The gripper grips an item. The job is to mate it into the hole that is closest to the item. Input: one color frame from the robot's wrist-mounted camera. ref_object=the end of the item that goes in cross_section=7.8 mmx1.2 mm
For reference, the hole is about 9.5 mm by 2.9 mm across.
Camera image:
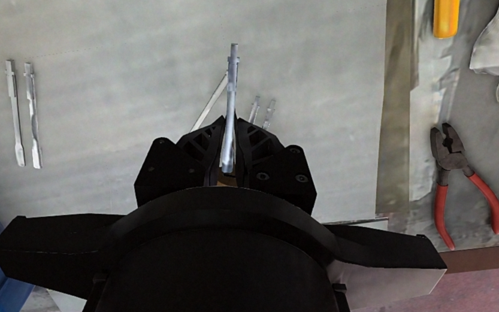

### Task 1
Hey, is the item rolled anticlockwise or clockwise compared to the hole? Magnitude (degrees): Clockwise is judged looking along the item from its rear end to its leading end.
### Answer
Hard to tell from this view: somewhere between 31° clockwise and 8° anticlockwise. I'd look again from closer, or from another side.
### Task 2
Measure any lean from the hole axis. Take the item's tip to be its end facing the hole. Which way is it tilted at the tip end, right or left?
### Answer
right
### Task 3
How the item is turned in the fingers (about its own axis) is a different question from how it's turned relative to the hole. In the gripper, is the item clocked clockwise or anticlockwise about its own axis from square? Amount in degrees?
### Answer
Can't tell exactly from this view: somewhere between 13° clockwise and 26° anticlockwise. A closer look or another angle would help.
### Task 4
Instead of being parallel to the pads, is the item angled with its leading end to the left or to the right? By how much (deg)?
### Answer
0°
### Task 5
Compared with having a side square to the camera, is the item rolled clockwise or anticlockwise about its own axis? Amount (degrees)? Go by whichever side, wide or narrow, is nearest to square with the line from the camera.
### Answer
Hard to tell from this view: probably between 5° clockwise and 34° anticlockwise. I'd look again from closer, or from another side.
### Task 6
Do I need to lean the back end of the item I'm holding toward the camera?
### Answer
No.
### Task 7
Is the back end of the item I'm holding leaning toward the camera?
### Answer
Yes.
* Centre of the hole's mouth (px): (230, 175)
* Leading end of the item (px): (227, 172)
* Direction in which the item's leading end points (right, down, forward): [-0.06, 0.85, 0.53]
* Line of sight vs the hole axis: 56°
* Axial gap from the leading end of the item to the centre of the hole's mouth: 2.7 mm
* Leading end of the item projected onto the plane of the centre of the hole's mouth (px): (226, 175)
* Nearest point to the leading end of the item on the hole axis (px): (230, 172)
